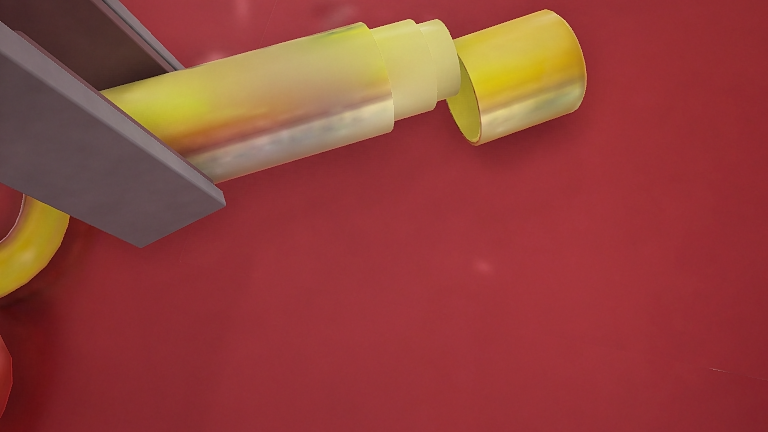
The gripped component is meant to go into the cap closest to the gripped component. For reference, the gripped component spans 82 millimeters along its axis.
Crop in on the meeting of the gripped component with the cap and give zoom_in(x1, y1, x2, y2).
zoom_in(110, 0, 520, 410)
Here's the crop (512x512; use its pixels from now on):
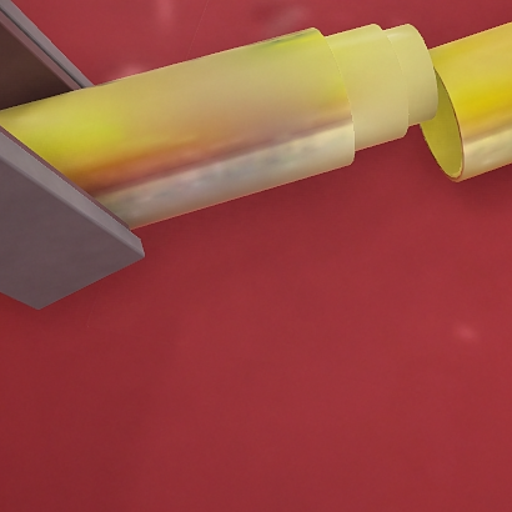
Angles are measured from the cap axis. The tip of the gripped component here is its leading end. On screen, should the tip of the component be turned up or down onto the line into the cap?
up
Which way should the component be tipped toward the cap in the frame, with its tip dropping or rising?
rising
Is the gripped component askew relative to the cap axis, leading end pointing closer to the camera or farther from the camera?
Farther
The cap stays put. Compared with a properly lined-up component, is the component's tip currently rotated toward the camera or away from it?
The tip is rotated 2° away from the camera.
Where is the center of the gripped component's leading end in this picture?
(418, 72)
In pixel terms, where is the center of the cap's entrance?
(436, 118)
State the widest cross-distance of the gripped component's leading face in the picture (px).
99 px
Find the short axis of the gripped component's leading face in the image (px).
31 px
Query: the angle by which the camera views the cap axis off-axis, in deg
73°
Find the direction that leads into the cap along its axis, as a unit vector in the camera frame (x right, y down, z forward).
[0.93, -0.34, 0.14]
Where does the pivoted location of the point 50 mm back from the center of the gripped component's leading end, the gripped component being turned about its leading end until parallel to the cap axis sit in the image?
(145, 163)
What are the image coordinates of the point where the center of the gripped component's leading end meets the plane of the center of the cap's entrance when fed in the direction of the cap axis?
(425, 70)
